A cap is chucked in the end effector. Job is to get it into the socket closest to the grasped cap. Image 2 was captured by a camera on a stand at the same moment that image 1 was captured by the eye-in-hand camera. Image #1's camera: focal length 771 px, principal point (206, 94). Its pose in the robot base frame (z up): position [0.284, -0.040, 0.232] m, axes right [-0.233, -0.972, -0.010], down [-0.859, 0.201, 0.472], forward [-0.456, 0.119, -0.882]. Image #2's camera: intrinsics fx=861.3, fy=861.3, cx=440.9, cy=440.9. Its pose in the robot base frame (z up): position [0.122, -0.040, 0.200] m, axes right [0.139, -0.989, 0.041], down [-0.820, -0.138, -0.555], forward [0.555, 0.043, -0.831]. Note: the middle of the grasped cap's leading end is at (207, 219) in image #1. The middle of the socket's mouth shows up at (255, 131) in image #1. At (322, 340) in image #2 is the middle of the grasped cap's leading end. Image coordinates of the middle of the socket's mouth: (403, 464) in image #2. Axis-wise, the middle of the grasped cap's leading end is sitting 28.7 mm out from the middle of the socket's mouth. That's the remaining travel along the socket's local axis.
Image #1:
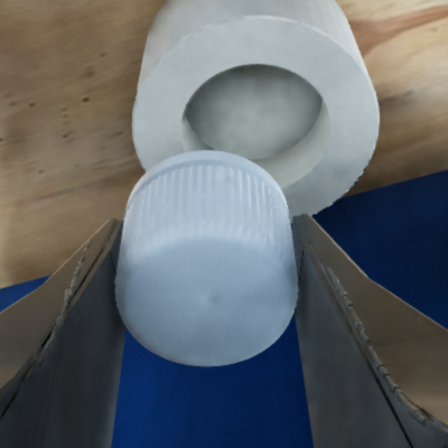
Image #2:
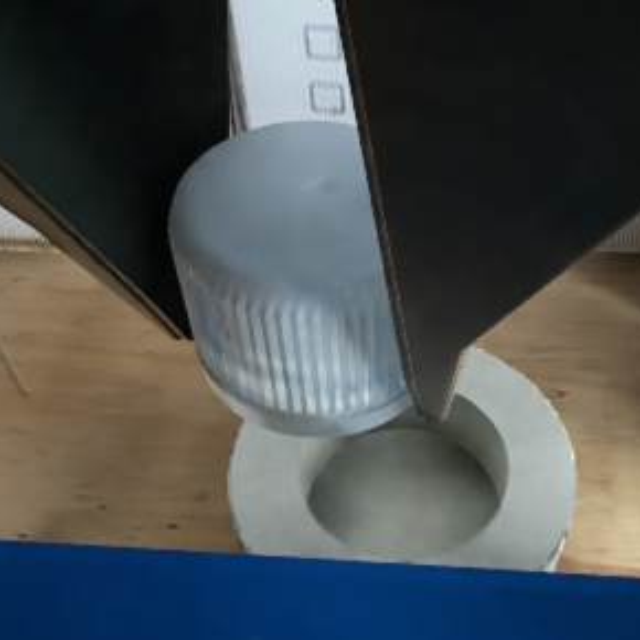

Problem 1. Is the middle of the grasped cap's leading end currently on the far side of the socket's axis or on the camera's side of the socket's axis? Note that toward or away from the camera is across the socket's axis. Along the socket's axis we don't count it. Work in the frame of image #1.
Far side
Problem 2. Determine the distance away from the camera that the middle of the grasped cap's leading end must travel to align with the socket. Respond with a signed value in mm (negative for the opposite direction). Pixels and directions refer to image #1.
-2.5
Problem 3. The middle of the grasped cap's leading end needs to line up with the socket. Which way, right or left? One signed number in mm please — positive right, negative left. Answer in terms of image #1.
10.8
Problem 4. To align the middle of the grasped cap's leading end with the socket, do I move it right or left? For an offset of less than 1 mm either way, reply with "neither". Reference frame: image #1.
Right
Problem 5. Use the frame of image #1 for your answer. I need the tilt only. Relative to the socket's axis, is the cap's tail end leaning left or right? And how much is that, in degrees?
0°
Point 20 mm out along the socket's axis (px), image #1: (259, 181)
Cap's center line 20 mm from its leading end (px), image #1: (206, 289)
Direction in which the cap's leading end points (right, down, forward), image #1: [0.01, -0.45, 0.89]
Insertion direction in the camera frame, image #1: [0.01, -0.47, 0.88]
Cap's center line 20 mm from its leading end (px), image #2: (311, 223)
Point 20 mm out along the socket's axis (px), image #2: (404, 388)
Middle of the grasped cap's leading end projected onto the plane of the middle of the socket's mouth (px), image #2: (335, 456)
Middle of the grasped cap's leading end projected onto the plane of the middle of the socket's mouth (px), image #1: (208, 142)
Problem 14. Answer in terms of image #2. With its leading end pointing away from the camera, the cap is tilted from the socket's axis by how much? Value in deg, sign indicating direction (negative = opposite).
-1
